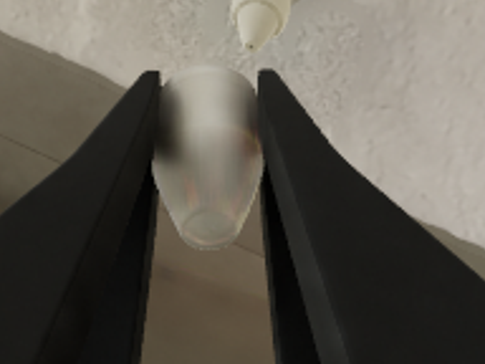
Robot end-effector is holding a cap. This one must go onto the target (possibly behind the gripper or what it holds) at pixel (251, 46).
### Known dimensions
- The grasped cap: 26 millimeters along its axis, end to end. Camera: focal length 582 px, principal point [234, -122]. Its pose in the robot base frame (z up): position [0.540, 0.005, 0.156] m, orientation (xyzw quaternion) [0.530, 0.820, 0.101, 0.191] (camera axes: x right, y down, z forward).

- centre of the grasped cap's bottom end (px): [207, 104]
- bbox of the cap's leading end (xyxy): [155, 63, 257, 144]
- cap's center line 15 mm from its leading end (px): [208, 170]
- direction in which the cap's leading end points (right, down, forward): [-0.06, -0.37, 0.93]
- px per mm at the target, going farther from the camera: 3.8
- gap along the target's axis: 16 mm
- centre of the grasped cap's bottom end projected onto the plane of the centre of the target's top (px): [225, 52]
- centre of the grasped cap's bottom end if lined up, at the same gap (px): [235, 100]

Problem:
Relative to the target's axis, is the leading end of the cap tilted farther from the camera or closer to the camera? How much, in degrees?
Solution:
4.5 degrees farther

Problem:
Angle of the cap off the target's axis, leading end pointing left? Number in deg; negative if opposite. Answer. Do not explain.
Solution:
14.8

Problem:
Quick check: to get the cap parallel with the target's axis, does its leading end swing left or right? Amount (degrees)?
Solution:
14.8 degrees right

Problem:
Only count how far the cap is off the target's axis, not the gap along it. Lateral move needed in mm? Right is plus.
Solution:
5 mm

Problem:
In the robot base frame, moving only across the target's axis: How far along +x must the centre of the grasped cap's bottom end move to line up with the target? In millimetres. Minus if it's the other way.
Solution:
-4

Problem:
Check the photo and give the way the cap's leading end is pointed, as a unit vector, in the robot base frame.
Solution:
[0.11, -0.24, -0.96]

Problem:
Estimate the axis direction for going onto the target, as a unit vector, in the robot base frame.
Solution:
[0.00, 0.00, -1.00]

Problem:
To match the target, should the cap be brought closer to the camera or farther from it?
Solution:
Closer

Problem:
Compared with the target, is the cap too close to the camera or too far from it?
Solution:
Too far
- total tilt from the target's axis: 15.5 degrees
